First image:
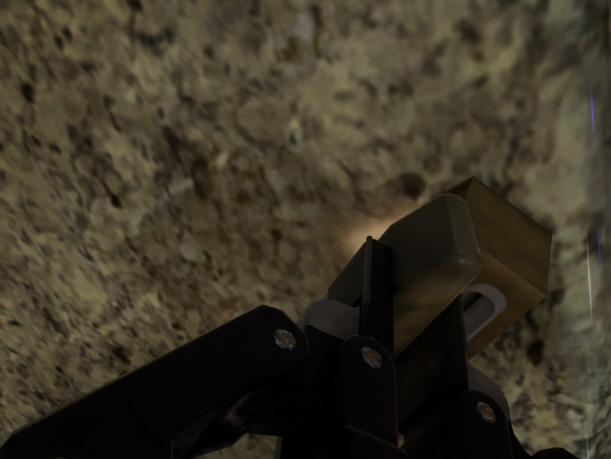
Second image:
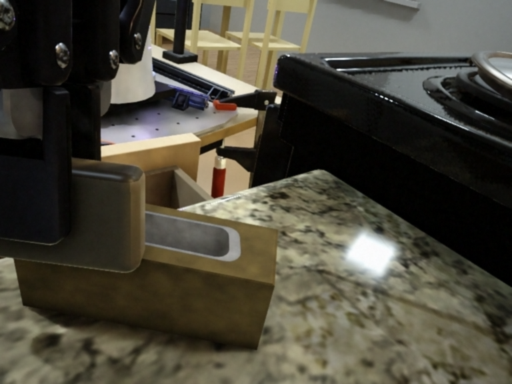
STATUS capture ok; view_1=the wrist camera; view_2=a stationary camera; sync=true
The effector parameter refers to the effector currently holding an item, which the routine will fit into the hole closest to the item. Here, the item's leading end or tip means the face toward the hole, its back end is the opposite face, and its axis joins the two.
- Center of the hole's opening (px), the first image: (416, 346)
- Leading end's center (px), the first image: (387, 260)
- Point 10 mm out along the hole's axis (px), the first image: (409, 369)
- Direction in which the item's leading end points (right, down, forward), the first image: [0.08, -0.57, 0.82]
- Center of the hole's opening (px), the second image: (149, 228)
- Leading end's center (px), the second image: (47, 253)
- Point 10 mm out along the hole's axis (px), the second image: (150, 203)
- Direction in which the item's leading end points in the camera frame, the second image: [-0.10, 0.95, 0.29]
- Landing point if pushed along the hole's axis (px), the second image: (49, 263)
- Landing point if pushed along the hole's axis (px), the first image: (390, 253)
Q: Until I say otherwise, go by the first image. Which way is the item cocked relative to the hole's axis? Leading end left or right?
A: Left
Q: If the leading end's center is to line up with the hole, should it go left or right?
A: Right
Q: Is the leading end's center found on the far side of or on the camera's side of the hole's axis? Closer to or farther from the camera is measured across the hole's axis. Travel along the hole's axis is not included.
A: Camera's side
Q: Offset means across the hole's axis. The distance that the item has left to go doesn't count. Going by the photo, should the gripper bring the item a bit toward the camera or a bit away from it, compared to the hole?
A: A bit away from the camera, 27.9 mm.
